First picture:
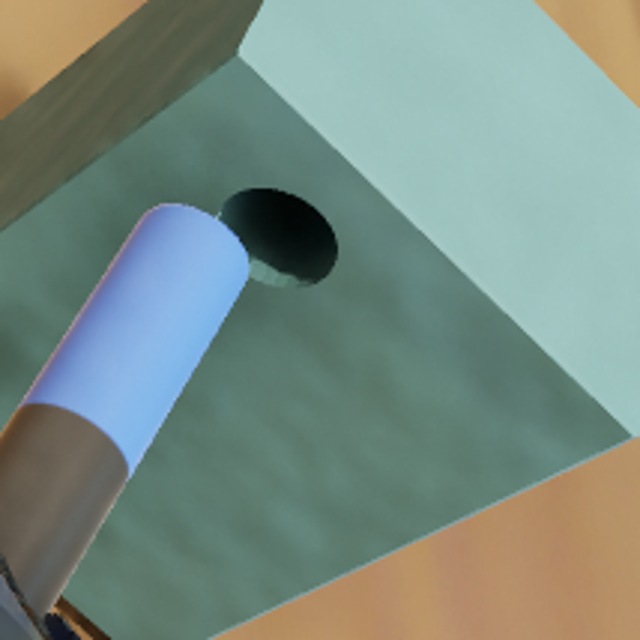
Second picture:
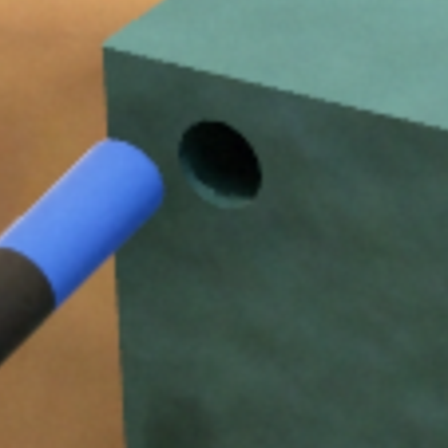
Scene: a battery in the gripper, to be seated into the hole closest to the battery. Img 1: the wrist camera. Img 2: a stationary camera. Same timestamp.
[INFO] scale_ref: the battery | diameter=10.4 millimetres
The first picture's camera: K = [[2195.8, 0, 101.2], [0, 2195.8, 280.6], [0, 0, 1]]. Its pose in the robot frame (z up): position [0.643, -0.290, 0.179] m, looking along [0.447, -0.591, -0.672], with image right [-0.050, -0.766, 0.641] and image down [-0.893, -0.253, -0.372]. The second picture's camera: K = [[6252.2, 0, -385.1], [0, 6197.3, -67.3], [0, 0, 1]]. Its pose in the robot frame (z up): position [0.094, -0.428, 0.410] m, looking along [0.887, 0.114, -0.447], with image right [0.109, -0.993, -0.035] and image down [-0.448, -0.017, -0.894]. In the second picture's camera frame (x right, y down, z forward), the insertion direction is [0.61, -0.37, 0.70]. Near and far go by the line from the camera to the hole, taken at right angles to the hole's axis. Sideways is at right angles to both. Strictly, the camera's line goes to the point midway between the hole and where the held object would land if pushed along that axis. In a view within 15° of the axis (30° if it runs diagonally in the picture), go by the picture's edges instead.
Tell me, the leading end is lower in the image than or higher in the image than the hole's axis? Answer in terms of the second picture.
higher
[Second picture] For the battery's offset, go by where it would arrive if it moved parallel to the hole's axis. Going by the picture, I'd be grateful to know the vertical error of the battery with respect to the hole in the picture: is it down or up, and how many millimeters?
Up, 5.4 mm
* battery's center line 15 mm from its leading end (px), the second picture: x=61, y=240
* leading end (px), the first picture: x=200, y=238
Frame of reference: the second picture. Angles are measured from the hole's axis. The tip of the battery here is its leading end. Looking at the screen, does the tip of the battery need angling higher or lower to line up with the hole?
Lower
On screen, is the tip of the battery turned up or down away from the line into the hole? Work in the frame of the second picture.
up
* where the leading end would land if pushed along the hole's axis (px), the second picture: x=169, y=143
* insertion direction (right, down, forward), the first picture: [0.35, -0.63, 0.69]
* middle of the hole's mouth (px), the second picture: x=219, y=164
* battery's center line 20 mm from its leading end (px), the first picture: x=94, y=408
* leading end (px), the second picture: x=132, y=170
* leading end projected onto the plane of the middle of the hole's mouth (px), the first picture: x=230, y=182
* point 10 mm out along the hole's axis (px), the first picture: x=240, y=311
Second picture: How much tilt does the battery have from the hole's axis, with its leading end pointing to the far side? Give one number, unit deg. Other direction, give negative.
-6
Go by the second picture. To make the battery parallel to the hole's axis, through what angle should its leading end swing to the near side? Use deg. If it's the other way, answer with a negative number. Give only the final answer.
-6
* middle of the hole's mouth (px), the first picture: x=276, y=239
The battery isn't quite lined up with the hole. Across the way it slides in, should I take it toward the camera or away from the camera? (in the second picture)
toward
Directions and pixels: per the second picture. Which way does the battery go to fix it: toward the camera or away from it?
Toward the camera, 4.3 mm.
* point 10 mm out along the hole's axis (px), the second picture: x=172, y=199
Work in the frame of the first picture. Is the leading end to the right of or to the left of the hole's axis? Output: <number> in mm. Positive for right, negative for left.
-5.9
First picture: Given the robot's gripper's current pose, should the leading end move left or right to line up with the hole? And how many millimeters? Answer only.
5.9 mm right
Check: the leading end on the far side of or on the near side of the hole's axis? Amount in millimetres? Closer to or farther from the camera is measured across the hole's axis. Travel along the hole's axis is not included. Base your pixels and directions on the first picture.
3.7 mm to the near side
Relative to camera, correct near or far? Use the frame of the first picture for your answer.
Far
